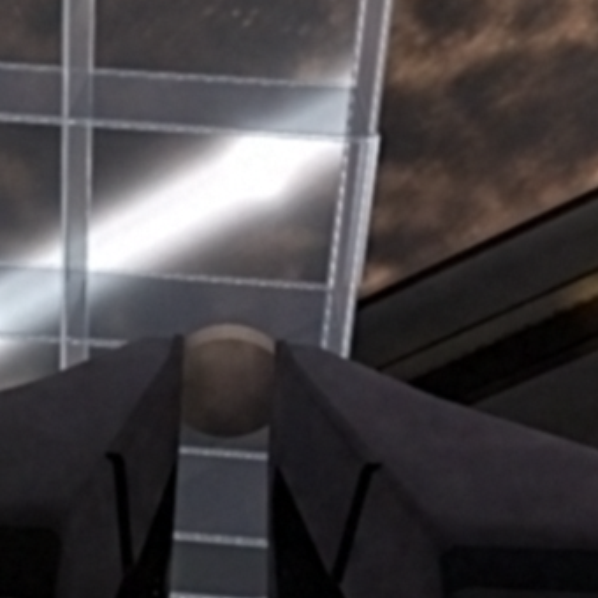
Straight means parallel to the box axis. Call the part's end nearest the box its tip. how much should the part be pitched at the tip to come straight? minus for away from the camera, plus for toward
-7°

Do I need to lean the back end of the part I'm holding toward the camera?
Yes.

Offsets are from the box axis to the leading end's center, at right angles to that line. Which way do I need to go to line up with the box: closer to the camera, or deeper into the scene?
Closer to the camera.

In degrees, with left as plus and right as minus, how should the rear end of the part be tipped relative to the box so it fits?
+3°

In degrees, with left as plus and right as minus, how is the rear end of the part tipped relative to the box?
-3°

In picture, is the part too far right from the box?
Yes
